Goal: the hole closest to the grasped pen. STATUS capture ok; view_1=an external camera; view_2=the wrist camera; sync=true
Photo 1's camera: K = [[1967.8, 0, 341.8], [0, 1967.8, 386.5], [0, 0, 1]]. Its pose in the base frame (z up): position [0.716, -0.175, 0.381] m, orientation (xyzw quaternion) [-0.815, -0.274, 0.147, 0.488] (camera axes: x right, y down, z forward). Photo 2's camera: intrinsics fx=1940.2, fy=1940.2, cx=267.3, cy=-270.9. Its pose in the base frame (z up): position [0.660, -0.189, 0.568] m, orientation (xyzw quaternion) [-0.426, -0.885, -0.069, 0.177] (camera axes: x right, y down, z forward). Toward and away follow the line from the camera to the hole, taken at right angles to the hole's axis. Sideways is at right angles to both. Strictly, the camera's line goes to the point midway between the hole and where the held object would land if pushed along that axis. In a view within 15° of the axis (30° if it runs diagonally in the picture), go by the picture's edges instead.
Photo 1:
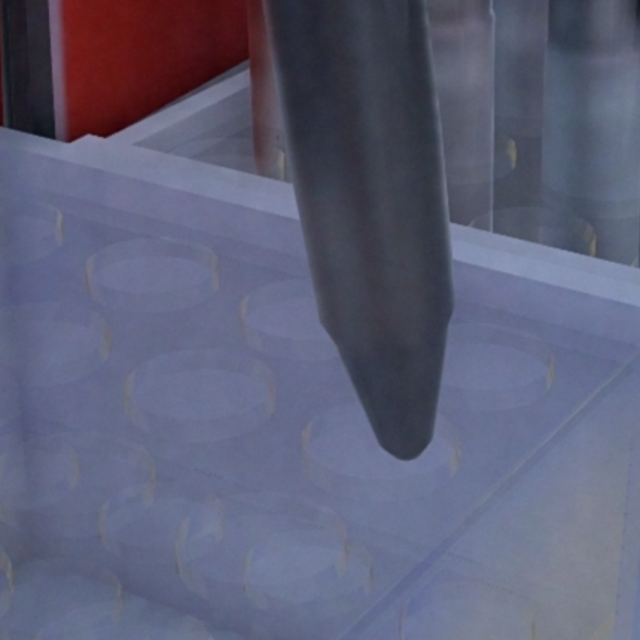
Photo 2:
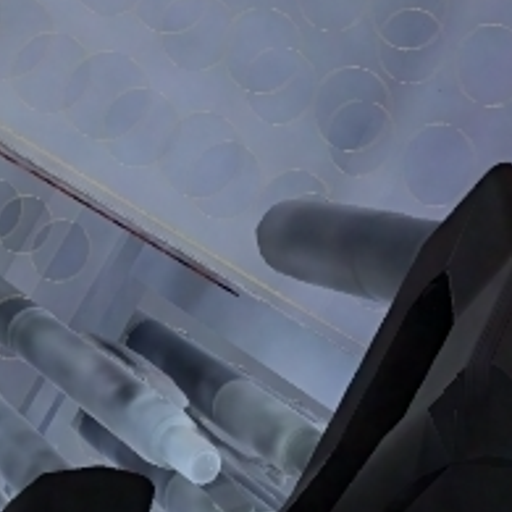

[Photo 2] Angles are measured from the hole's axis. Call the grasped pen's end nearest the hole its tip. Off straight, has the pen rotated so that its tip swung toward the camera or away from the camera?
Away from the camera

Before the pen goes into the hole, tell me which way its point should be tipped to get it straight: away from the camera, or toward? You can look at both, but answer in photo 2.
Toward
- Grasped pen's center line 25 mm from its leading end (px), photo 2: (315, 242)

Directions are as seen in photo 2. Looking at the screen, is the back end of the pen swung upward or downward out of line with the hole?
upward

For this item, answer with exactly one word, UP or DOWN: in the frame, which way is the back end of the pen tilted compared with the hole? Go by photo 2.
UP
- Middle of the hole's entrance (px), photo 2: (296, 214)
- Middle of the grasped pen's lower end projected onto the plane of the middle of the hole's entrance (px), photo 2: (261, 228)

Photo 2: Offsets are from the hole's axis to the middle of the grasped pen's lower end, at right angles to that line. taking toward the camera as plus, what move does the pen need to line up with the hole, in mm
-3.9 mm

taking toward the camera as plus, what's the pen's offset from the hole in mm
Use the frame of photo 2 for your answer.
+3.9 mm
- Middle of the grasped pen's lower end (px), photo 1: (407, 451)
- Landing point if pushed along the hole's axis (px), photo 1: (406, 475)
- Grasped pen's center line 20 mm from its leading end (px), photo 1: (376, 230)
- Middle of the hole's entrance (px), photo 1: (380, 439)
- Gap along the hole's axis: 2.2 mm
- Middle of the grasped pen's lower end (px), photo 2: (267, 231)

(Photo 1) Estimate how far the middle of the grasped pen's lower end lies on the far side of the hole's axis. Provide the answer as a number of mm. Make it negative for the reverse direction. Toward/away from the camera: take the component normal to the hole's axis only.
-5.3

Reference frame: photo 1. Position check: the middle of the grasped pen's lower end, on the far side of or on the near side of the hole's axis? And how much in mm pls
5.3 mm to the near side
